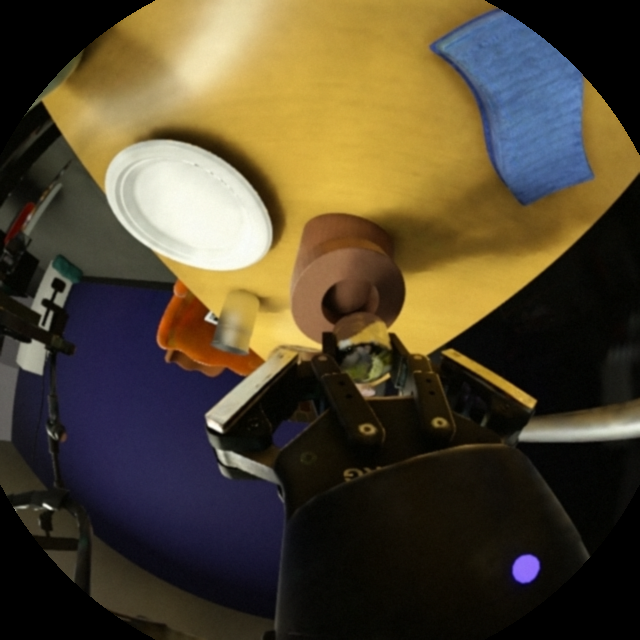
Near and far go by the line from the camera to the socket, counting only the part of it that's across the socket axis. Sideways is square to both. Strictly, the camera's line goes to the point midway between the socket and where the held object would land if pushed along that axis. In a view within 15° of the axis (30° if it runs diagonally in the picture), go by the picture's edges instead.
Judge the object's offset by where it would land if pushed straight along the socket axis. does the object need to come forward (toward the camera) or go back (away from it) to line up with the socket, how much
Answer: forward, 12.0 mm
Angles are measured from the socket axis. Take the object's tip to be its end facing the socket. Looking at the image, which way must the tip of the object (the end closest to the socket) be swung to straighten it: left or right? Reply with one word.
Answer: left
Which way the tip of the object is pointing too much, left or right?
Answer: It points too much to the right.
